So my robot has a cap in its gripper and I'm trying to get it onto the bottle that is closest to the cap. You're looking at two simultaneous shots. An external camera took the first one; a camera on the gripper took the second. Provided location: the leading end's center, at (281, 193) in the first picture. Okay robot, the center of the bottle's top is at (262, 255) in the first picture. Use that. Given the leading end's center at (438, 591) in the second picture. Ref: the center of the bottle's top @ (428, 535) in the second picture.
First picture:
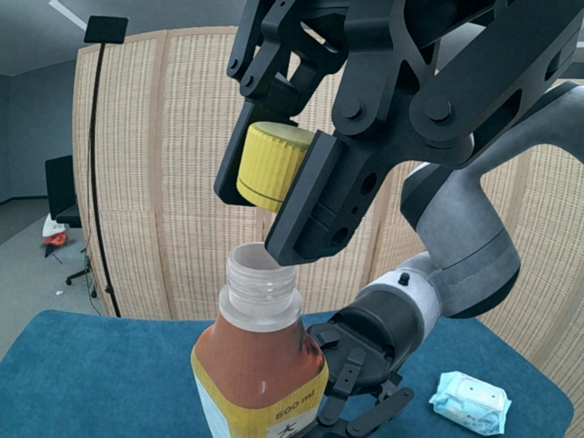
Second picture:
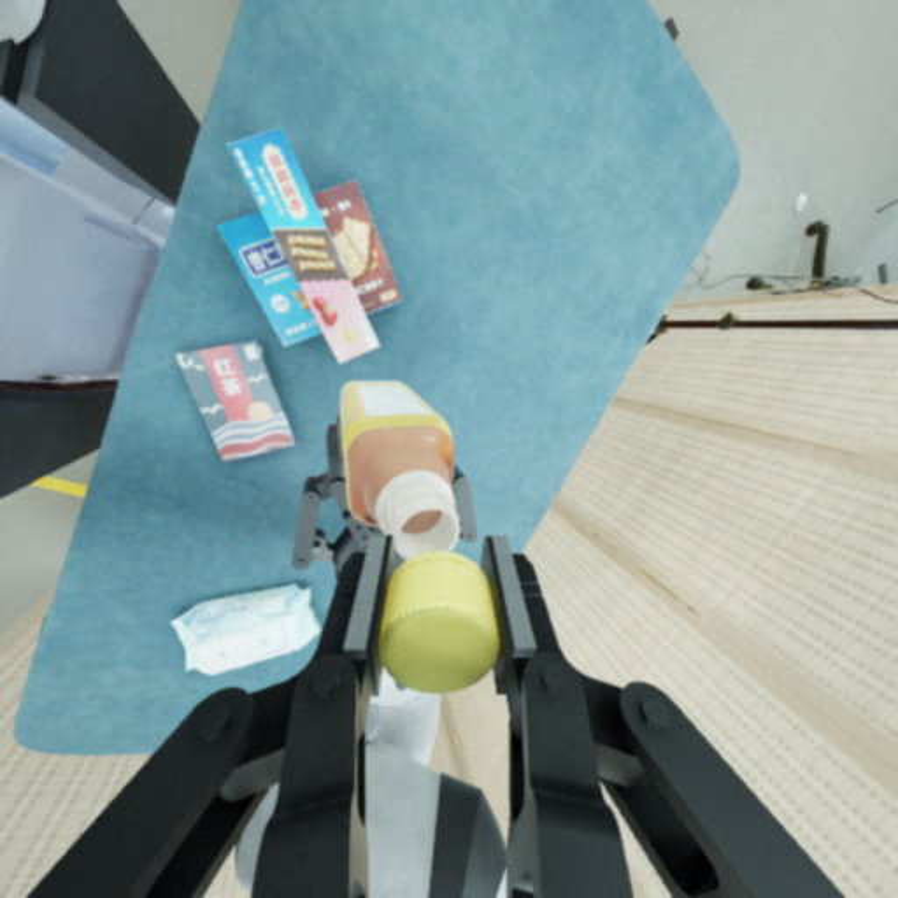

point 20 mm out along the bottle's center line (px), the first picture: (265, 202)
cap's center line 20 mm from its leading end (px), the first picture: (296, 137)
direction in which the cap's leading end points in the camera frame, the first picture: [-0.26, 0.84, 0.47]
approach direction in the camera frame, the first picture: [-0.09, 0.95, 0.30]
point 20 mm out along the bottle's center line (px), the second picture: (443, 571)
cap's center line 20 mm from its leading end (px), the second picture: (439, 650)
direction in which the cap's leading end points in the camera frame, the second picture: [-0.04, -0.33, 0.94]
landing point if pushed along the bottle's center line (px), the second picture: (421, 547)
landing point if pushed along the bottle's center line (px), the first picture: (276, 255)
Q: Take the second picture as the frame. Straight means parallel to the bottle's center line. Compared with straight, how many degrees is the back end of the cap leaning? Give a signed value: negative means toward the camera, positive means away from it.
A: -5°
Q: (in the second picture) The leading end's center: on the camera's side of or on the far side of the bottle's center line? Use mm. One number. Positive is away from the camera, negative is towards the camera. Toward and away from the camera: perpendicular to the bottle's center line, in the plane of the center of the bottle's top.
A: 3.5
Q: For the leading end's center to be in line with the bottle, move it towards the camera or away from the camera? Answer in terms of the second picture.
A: towards
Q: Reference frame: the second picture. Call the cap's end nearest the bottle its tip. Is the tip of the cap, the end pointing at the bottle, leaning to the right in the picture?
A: Yes
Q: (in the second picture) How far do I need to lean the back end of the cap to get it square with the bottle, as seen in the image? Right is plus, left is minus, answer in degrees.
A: 14°
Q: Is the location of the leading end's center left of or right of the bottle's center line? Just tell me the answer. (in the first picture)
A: right
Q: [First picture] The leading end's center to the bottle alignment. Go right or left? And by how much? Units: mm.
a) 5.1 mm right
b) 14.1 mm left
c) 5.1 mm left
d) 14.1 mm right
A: c
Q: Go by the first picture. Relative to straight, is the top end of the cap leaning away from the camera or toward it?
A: It leans 12 degrees toward the camera.
